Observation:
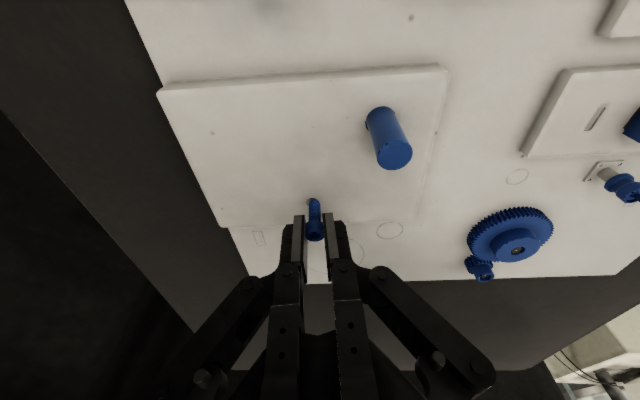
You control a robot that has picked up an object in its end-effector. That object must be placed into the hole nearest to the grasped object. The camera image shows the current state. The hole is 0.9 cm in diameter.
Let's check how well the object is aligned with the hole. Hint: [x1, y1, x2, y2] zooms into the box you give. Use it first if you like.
[270, 140, 370, 240]
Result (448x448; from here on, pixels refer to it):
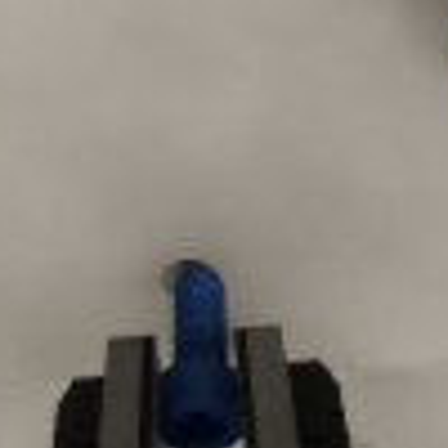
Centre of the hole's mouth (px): (189, 281)
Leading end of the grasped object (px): (199, 286)
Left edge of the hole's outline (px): (161, 280)
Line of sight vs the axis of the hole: 42.7°
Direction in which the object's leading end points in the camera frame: [-0.02, -0.70, 0.72]
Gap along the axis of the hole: 3.4 mm
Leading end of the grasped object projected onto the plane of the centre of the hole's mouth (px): (200, 271)

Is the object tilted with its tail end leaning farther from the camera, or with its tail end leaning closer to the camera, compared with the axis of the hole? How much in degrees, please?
2.1° farther

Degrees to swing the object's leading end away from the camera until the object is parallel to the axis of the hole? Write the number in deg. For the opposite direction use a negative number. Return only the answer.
2.1
